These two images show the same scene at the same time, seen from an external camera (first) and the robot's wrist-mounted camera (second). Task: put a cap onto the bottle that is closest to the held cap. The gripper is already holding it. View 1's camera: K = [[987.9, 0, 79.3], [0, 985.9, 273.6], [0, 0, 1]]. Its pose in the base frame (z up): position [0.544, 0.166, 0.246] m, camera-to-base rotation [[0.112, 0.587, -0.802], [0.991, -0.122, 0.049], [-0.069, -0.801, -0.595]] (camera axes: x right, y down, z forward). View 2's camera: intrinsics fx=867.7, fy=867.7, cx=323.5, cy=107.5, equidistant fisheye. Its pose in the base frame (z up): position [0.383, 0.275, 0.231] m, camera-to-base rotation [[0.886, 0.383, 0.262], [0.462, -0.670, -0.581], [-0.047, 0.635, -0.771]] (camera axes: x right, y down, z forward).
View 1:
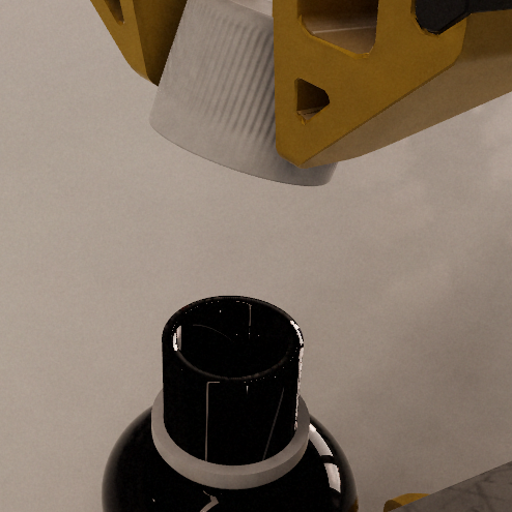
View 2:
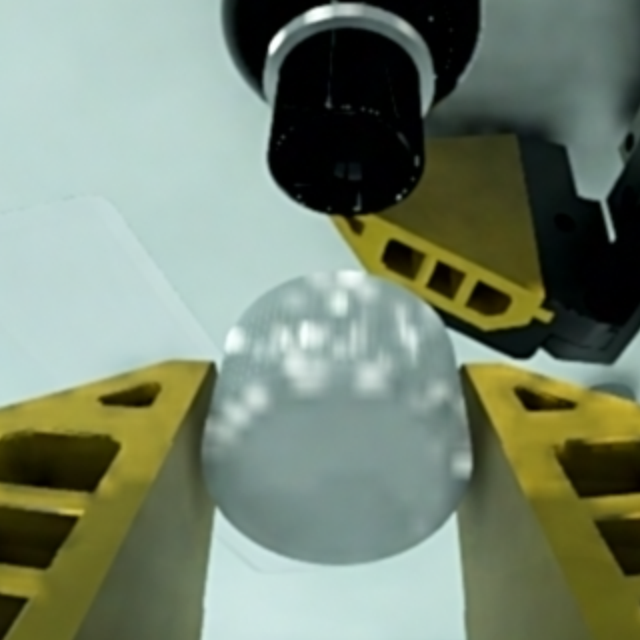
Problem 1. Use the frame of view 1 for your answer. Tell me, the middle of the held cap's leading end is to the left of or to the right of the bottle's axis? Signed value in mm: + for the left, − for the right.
0
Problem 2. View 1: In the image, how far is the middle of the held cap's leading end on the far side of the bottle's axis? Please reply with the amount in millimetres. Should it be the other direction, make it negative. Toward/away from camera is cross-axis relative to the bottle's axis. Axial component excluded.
0
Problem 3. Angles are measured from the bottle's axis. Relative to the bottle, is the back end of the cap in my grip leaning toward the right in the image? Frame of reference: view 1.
Yes
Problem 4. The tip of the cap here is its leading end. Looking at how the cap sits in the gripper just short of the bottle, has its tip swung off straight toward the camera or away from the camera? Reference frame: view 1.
Its tip has swung 16.5° toward the camera.
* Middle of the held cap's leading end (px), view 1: [238, 147]
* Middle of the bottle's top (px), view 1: [232, 338]
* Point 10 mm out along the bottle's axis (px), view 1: [233, 290]
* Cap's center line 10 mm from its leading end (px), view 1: [263, 81]
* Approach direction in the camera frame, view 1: [0.07, 0.80, 0.60]
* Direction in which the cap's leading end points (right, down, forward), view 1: [-0.28, 0.88, 0.38]
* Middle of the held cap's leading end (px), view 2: [339, 373]
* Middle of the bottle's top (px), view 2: [345, 162]
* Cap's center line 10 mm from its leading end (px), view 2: [337, 423]
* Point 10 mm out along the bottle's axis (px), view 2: [343, 212]
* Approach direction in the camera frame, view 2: [0.05, -0.64, 0.77]
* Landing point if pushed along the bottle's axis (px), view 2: [348, 163]
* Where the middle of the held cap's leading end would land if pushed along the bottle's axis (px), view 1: [233, 340]
